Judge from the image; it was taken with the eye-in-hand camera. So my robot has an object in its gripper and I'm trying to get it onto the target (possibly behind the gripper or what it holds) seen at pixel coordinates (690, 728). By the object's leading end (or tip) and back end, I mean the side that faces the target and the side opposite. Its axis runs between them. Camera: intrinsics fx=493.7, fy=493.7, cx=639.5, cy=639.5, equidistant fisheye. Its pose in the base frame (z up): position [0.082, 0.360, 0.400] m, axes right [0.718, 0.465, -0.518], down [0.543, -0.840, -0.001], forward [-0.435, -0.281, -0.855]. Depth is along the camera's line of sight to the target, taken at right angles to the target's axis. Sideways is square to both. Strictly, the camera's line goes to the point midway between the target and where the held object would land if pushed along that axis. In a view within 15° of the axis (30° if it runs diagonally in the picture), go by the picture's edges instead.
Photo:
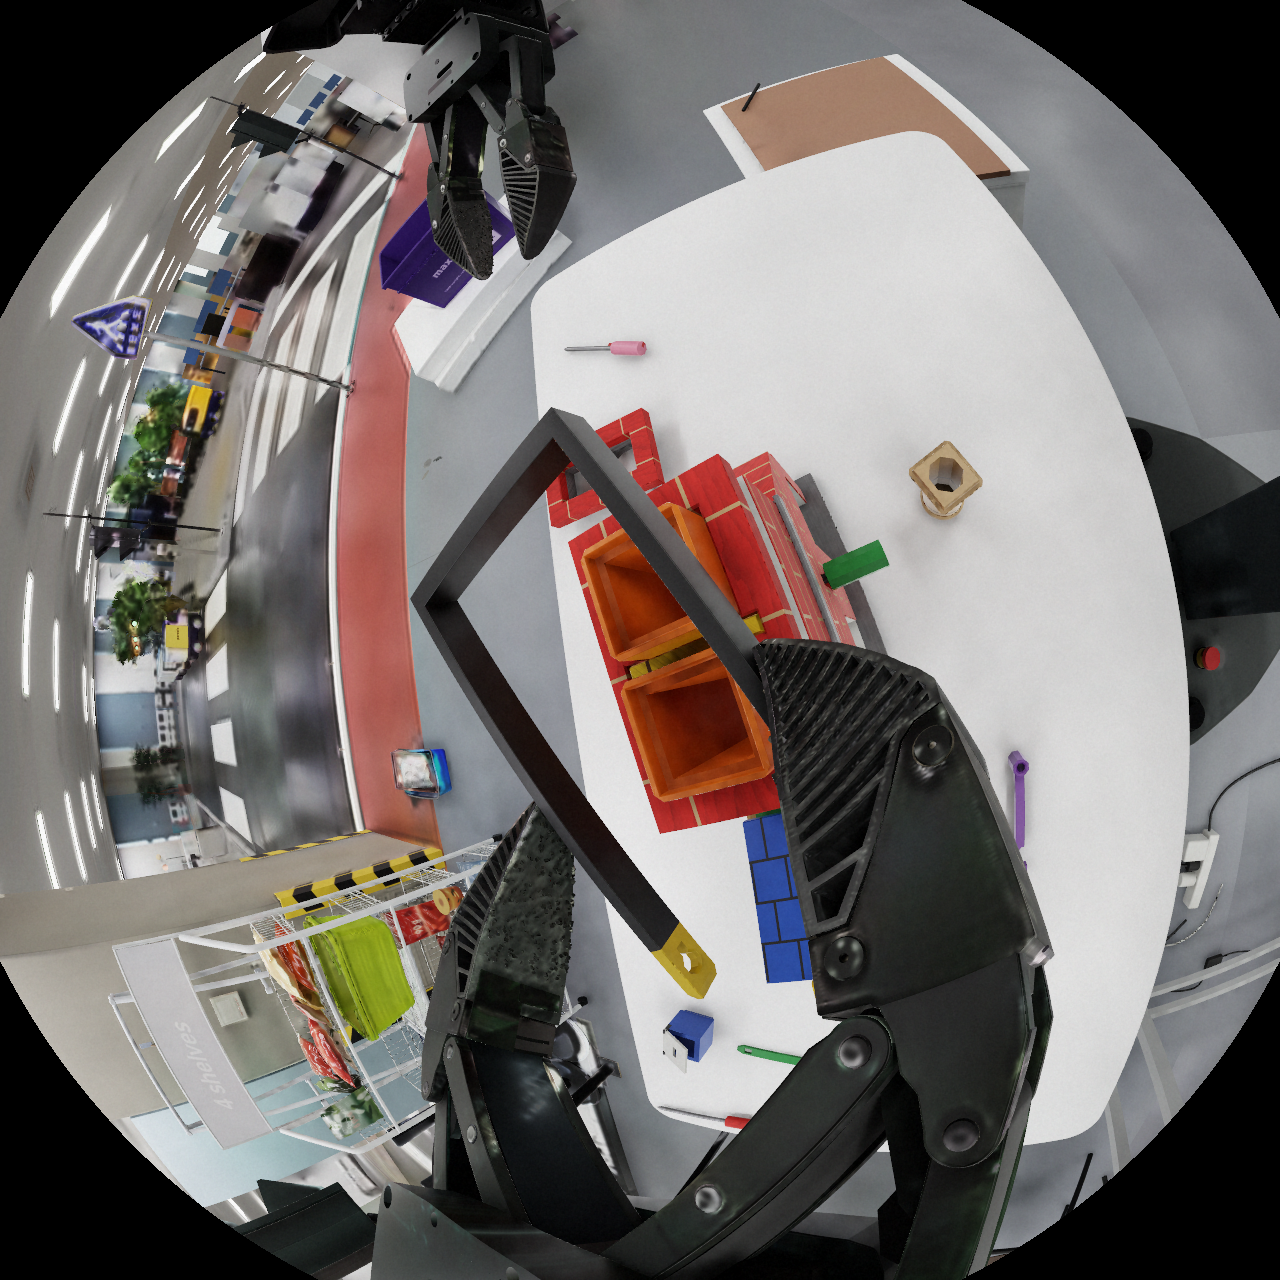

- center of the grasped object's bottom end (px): (656, 738)
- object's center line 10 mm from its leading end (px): (638, 752)
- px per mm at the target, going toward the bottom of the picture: 3.2
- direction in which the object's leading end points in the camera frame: [0.46, -0.19, 0.87]
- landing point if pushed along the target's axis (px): (697, 723)

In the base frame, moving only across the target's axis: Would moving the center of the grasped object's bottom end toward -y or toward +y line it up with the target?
-y

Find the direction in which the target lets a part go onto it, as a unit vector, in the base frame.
[0.00, 0.00, -1.00]

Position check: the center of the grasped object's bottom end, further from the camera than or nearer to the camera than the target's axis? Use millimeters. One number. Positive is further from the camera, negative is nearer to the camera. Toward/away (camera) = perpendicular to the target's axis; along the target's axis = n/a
-3

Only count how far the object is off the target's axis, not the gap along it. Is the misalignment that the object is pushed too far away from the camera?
No

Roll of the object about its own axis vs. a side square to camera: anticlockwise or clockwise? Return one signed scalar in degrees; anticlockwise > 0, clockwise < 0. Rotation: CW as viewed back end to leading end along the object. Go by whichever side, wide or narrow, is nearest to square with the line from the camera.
-5

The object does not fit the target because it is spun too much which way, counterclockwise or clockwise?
counterclockwise

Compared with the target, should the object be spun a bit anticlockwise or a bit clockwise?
clockwise

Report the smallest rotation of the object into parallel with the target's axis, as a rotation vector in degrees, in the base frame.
[-7, -9, 0]

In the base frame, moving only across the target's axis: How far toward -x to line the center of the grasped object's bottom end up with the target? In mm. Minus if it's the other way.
1
